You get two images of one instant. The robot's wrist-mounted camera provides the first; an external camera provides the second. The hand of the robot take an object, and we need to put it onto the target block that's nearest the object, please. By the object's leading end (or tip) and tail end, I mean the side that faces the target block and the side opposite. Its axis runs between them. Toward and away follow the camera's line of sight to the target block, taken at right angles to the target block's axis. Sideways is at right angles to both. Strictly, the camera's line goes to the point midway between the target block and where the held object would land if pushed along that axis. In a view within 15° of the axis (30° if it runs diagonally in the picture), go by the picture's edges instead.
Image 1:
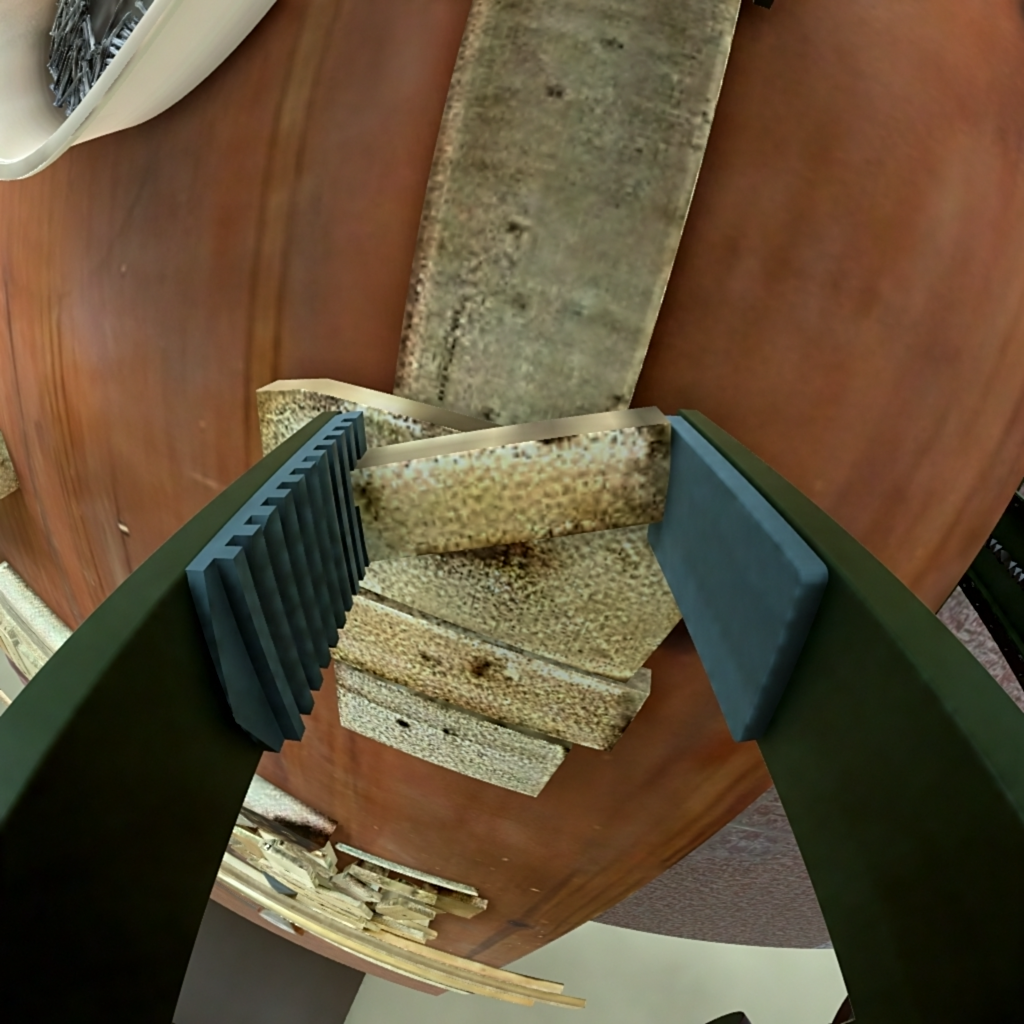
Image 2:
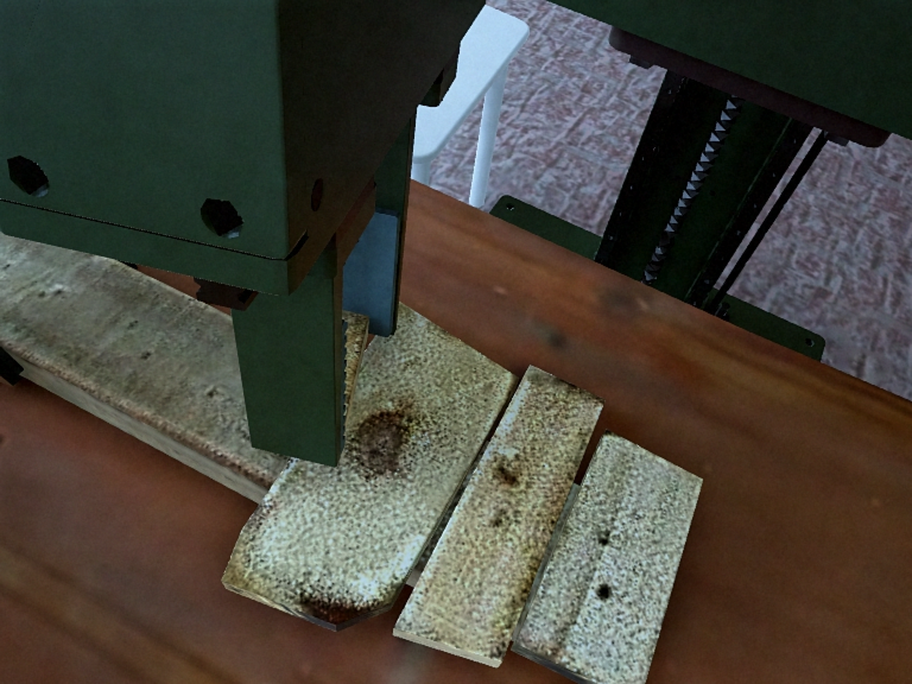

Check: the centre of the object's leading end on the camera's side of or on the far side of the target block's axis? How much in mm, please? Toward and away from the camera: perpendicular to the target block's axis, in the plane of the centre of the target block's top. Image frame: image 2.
far side, 20 mm

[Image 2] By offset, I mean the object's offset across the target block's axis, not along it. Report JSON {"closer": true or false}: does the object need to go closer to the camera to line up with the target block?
{"closer": true}

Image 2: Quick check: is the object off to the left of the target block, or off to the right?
It's off to the left.

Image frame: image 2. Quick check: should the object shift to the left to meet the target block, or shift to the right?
It should shift to the right.

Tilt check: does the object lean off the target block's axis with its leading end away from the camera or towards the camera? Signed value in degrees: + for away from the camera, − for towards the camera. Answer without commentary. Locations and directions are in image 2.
-14.3
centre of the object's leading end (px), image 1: (509,472)
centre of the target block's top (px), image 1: (459,538)
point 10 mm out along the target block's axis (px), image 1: (442,564)
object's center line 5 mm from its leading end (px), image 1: (510,485)
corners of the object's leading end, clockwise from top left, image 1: (354,450), (655,405), (658,496), (379,535)
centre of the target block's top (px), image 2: (382,453)
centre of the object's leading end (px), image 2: (329,381)
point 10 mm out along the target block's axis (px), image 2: (382,438)
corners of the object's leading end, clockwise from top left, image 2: (318,326), (368,333), (342,447), (282,439)
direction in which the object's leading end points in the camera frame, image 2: [-0.14, 0.75, 0.64]
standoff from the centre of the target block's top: 10 mm
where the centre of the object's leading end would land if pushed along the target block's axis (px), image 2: (331,399)
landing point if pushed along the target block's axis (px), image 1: (524,449)

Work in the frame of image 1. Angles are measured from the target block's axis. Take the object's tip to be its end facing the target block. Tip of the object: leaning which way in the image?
Left
